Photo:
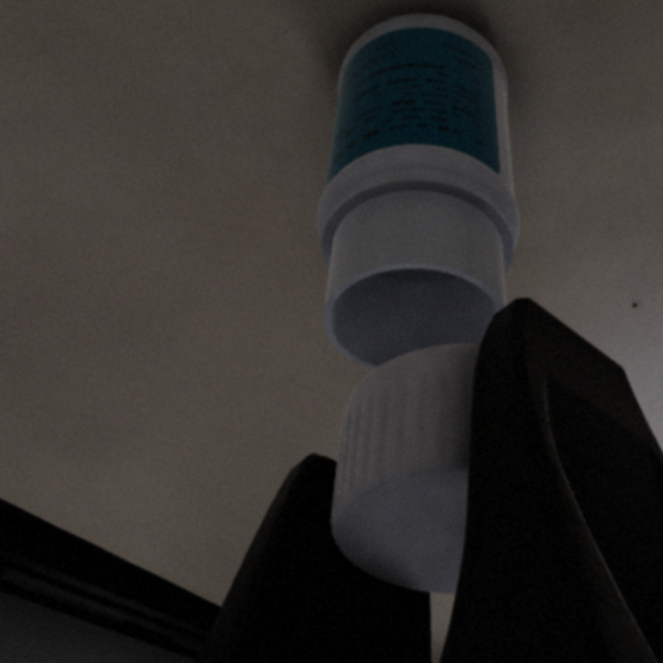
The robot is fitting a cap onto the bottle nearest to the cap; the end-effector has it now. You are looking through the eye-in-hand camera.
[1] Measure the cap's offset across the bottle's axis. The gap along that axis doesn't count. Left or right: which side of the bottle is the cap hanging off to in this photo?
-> right
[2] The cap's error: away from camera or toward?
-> Toward the camera.
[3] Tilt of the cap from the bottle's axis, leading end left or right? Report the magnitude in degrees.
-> 1° right
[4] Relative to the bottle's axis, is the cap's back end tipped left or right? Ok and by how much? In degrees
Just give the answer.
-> 1° left
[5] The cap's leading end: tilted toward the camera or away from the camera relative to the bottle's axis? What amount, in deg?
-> 5° away
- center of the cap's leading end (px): (467, 422)
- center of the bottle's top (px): (415, 325)
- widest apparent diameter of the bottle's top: 184 px
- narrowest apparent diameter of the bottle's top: 113 px
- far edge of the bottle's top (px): (417, 377)
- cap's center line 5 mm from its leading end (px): (467, 452)
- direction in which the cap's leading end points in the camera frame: [-0.01, -0.70, 0.72]
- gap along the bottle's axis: 21 mm
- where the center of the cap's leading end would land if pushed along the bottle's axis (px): (464, 308)
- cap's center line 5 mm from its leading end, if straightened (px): (467, 453)
